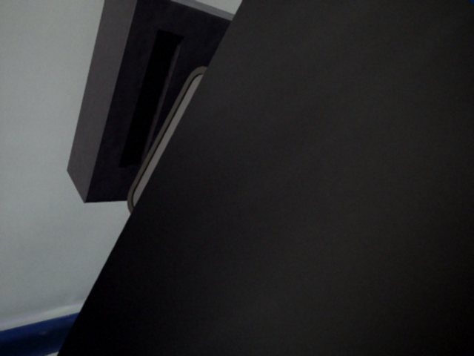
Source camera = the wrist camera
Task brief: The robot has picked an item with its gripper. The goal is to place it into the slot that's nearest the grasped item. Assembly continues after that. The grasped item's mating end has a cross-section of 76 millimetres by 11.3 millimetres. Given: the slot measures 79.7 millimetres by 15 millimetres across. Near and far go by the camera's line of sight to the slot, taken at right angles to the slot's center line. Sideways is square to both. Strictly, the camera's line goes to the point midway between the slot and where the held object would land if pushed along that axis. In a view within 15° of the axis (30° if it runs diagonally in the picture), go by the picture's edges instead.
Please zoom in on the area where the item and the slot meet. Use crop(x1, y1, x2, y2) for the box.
crop(0, 0, 290, 290)
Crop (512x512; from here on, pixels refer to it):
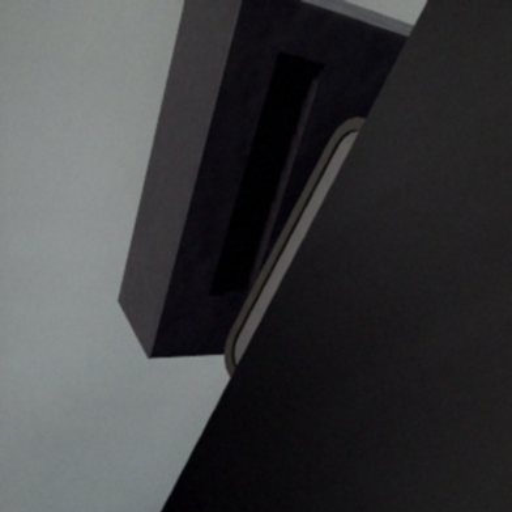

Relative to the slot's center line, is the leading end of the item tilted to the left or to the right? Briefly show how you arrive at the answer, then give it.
Leading end at (294, 243)
10 mm back along its center line: (313, 261)
If it were straight, that would be at (311, 263)
The difference has a component of 2.7 px to the right
At about 3.86 px/mm, that's 2.7 / 3.86 = 0.7 mm
Its back end leans asin(0.7 / 10) = 4° that way, so its leading end points to the left
Final answer: Left

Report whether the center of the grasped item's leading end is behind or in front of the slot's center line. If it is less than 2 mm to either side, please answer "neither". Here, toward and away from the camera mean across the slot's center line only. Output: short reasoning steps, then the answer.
Leading end at (294, 243), slot at (263, 186)
Gap along the axis ≈ 35.1 mm
Pushed straight in, it lands at (242, 184)
Its miss has a component of 15.3 px toward the viewer
Scale that way ≈ 2.8 px/mm
Offset = 15.3 / 2.8 = 5.5 mm
Final answer: In front

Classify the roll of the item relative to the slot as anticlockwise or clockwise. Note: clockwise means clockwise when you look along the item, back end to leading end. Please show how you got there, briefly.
Across its leading end, its midline runs from (239, 348) to (354, 131)
Matched to the slot, that would run from (263, 349) to (330, 122)
So it's rolled about 14° clockwise
Final answer: Clockwise

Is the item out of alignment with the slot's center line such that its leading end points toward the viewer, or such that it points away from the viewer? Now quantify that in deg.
Away, 1°

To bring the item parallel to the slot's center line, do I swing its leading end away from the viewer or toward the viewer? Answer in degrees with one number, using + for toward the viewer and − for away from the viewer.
1
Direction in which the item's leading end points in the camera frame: [-0.60, -0.51, 0.62]
